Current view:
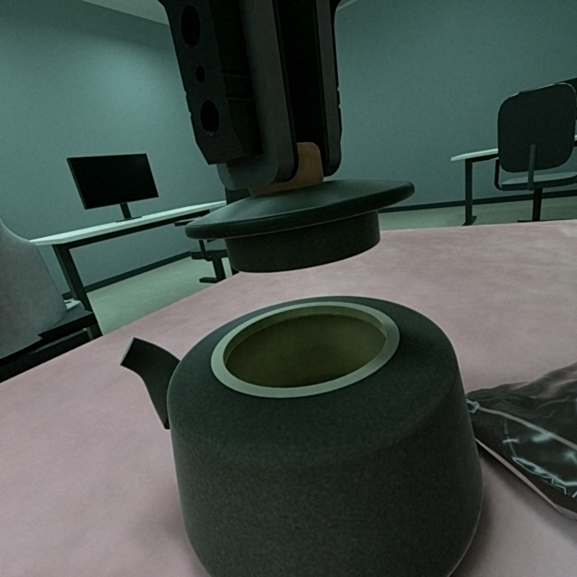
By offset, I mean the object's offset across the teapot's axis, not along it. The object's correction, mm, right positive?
-4.8 mm
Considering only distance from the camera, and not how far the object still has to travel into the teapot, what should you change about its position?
Move it farther from the camera
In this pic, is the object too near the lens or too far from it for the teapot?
Too near
